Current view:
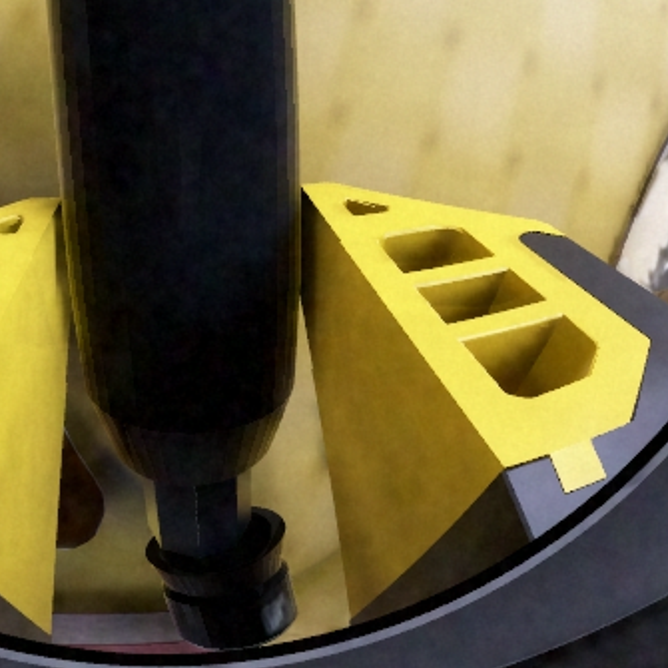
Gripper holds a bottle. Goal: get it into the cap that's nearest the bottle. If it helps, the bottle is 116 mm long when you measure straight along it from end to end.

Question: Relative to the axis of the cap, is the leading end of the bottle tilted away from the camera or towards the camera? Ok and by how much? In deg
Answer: 14 deg away
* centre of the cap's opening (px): (215, 540)
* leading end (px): (199, 523)
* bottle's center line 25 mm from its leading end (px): (195, 433)
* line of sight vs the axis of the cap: 54 deg
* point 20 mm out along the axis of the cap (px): (195, 459)
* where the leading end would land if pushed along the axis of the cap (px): (203, 537)
